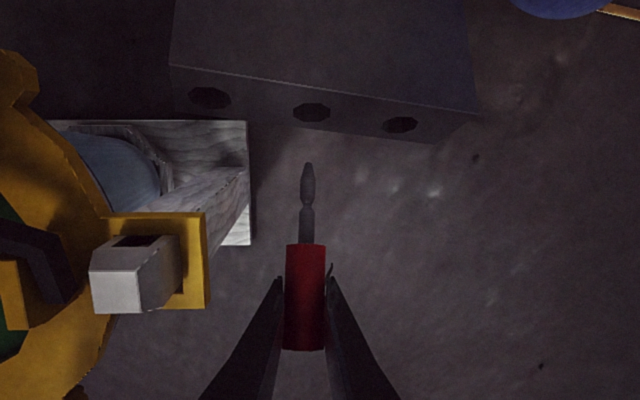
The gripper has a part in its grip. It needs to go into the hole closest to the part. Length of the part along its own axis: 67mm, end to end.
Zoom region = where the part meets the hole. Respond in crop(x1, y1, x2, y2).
crop(170, 50, 470, 350)
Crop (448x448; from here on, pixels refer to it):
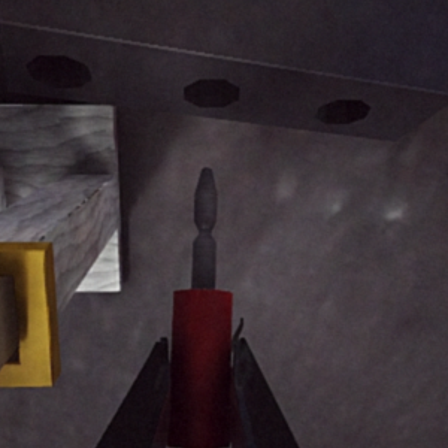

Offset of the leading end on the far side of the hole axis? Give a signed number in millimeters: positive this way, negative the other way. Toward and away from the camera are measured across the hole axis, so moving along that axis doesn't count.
-1.1

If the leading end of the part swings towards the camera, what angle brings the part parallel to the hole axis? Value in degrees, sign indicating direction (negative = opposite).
-1

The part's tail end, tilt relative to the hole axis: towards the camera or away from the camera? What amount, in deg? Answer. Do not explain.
Away, 1 degree

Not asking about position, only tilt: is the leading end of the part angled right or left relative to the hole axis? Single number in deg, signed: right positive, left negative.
2

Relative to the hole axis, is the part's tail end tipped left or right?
Left
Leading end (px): (206, 168)
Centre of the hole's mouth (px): (211, 94)
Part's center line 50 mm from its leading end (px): (200, 368)
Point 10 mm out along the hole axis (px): (212, 127)
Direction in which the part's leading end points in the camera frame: [0.02, -0.97, 0.26]
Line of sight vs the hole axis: 61 degrees

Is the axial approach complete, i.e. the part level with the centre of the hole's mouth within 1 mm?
No
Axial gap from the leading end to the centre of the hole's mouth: 22.2 mm
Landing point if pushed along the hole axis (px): (206, 92)
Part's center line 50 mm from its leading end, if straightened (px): (207, 368)
